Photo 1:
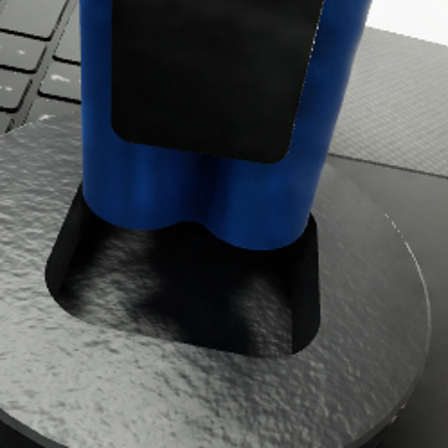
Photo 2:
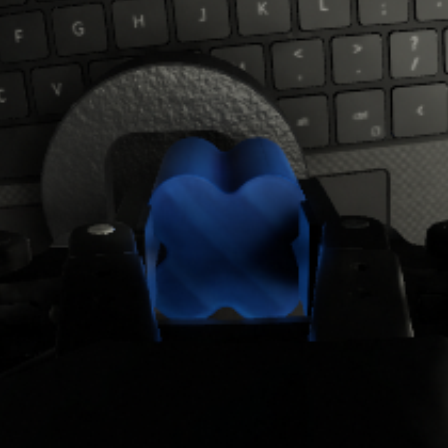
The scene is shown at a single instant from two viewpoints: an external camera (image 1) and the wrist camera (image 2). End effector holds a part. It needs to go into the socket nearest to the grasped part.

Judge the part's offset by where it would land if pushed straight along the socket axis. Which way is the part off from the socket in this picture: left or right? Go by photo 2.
right
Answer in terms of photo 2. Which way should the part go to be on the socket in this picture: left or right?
left
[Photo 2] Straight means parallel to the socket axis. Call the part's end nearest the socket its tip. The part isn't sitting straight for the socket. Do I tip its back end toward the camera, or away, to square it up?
Away
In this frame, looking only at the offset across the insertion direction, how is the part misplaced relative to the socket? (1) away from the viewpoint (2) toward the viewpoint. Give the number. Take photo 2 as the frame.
2
